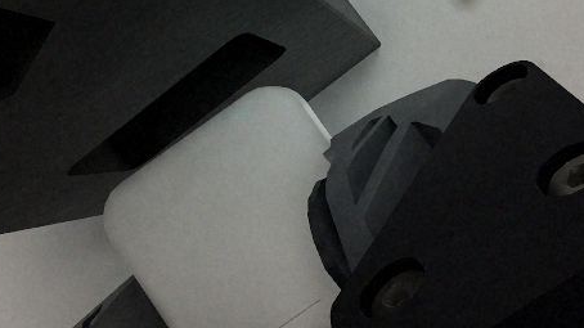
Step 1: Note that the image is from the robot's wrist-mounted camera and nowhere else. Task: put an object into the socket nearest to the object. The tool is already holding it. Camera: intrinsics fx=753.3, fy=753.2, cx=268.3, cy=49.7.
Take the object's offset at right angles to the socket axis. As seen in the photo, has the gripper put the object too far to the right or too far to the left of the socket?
It has put it too far to the left.
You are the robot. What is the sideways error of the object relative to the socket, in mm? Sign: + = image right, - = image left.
-0.9 mm
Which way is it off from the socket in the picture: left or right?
Left
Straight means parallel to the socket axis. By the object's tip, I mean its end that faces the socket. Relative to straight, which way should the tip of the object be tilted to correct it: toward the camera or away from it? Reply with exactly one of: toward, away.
away
